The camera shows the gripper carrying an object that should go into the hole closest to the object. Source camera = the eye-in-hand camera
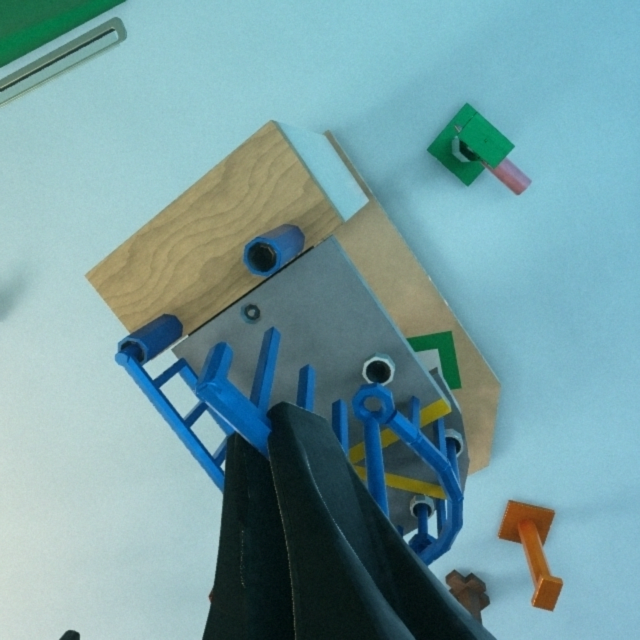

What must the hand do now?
Swing the object's rear end 10° left and 12° towards the camera, pivoting on its leading end. Shift the object 2 mm towards the camera. Then push it straight in.
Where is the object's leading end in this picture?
(370, 418)
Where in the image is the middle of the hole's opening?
(372, 406)
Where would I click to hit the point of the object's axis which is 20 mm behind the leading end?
(373, 457)
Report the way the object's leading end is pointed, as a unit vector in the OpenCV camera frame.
[0.02, -0.50, 0.87]
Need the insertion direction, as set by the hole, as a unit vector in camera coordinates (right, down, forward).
[0.17, -0.29, 0.94]
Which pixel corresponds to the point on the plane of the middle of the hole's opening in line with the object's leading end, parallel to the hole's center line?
(371, 410)
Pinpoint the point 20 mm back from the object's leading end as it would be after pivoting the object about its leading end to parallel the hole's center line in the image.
(365, 446)
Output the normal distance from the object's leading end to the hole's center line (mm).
2
